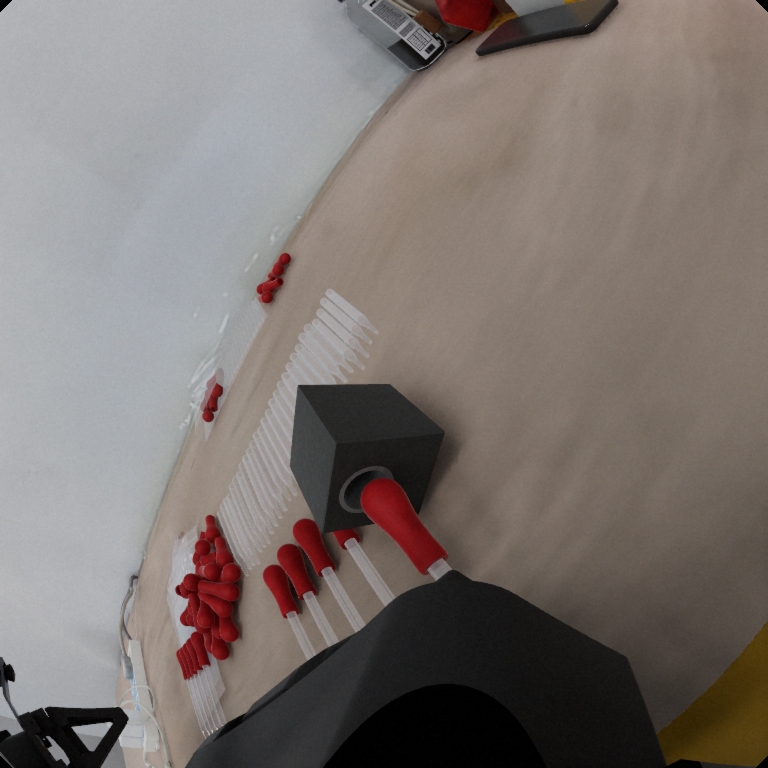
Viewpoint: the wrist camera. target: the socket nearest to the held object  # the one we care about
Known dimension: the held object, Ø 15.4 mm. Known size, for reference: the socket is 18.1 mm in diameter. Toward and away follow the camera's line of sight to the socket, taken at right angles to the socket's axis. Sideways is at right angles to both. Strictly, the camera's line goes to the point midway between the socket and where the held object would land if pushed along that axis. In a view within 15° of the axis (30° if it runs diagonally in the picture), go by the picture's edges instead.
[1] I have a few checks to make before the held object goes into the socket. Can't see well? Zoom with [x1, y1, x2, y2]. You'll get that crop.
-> [300, 400, 510, 610]
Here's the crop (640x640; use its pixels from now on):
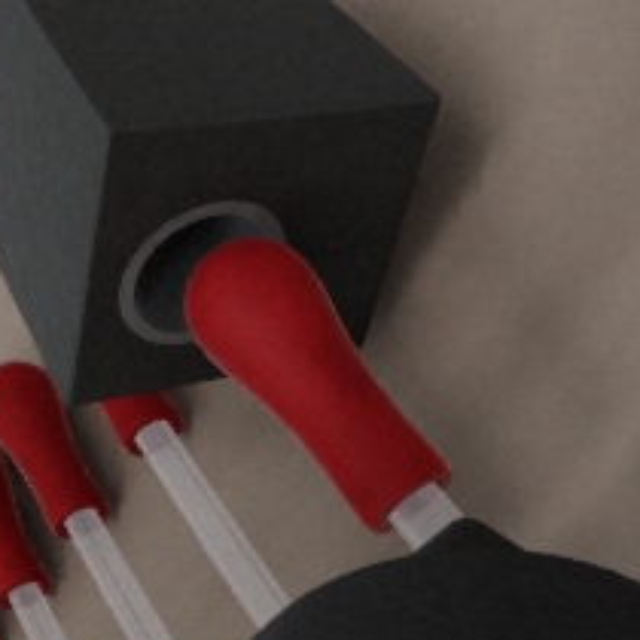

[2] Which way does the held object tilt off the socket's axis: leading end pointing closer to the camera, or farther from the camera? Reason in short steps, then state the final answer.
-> If it were straight, the held object would be seen about 48° from end-on
It's seen about 59° from end-on
Its tail end leans 59 - 48 = 11° farther from the camera, so its leading end points closer to the camera
Final answer: Closer

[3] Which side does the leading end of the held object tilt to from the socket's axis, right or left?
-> Left

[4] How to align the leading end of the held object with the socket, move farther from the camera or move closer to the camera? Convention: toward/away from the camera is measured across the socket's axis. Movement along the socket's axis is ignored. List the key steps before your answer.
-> Leading end at (217, 258), socket at (204, 275)
Gap along the axis ≈ 1.4 mm
Pushed straight in, it lands at (212, 250)
Its miss has a component of 16.1 px closer to the camera
Scale that way ≈ 5.62 px/mm
Offset = 16.1 / 5.62 = 2.9 mm
Final answer: Farther
